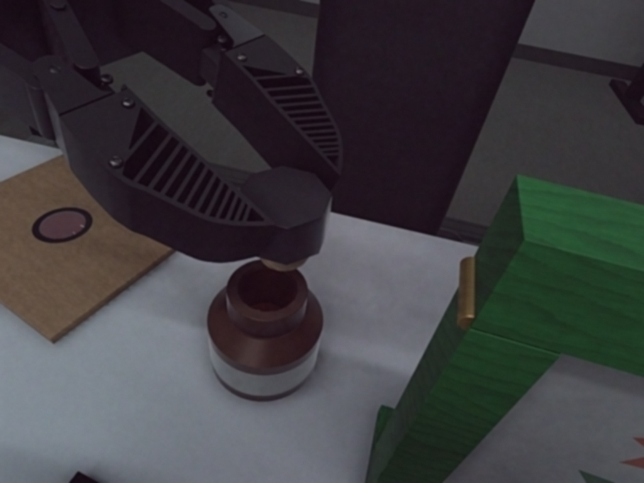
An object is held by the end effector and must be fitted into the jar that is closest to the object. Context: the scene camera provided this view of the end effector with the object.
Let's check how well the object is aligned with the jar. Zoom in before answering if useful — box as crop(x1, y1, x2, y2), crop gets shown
crop(150, 200, 370, 420)
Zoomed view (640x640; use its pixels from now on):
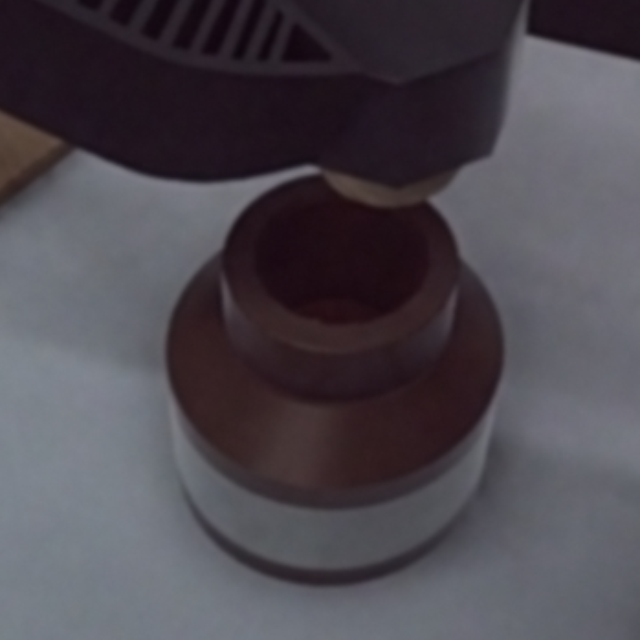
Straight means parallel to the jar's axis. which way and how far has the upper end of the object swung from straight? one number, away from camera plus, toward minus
-3°
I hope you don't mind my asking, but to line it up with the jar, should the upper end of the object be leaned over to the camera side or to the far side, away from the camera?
Far side
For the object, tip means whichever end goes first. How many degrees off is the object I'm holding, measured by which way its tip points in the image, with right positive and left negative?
3°
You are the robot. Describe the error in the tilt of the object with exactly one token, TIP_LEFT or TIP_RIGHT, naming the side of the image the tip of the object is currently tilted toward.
TIP_RIGHT
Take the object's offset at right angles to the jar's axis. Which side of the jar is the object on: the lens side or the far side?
the lens side
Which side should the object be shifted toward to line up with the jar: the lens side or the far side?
the far side
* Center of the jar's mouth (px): (342, 254)
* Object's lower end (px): (390, 151)
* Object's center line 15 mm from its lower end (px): (390, 70)
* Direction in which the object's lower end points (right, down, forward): [-0.07, 0.69, 0.72]
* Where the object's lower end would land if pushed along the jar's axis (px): (381, 260)
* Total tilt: 4°
